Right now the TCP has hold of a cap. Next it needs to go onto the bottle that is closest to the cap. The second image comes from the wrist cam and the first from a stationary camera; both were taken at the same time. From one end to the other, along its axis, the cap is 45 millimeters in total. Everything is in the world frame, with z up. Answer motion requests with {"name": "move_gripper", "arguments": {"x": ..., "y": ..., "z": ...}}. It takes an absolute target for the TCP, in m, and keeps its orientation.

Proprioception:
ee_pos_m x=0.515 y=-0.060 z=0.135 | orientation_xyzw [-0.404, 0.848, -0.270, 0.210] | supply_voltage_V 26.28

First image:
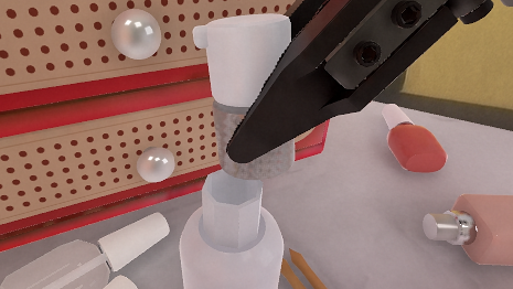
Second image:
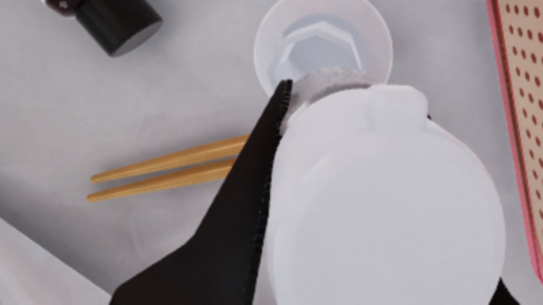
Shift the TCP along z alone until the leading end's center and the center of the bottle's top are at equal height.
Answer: {"name": "move_gripper", "arguments": {"x": 0.515, "y": -0.060, "z": 0.130}}
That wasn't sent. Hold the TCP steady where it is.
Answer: {"name": "move_gripper", "arguments": {"x": 0.515, "y": -0.060, "z": 0.135}}
